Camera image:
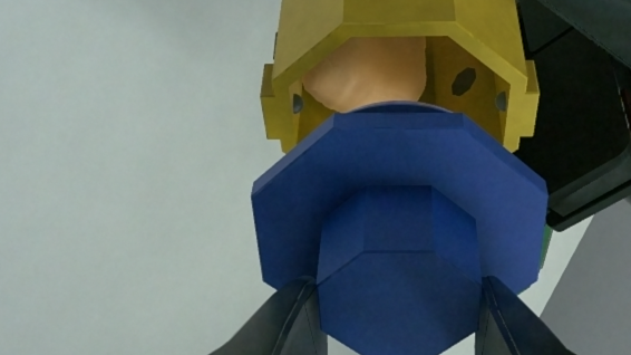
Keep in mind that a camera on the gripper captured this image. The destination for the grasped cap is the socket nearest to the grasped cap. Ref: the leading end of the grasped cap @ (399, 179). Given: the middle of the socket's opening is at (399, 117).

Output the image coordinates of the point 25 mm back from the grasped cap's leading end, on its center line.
(399, 288)
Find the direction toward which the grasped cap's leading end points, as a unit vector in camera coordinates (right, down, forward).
[0.01, -0.59, 0.81]
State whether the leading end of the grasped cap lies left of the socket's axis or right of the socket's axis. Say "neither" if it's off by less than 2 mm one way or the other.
neither
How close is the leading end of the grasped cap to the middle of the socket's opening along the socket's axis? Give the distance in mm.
15 mm
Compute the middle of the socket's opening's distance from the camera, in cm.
16.5 cm
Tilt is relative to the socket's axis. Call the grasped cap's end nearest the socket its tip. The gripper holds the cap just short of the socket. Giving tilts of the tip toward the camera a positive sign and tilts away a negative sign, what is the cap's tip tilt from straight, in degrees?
-9°
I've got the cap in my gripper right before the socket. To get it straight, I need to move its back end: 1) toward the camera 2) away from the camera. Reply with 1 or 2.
2
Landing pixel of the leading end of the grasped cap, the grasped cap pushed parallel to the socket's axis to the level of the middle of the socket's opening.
(398, 116)
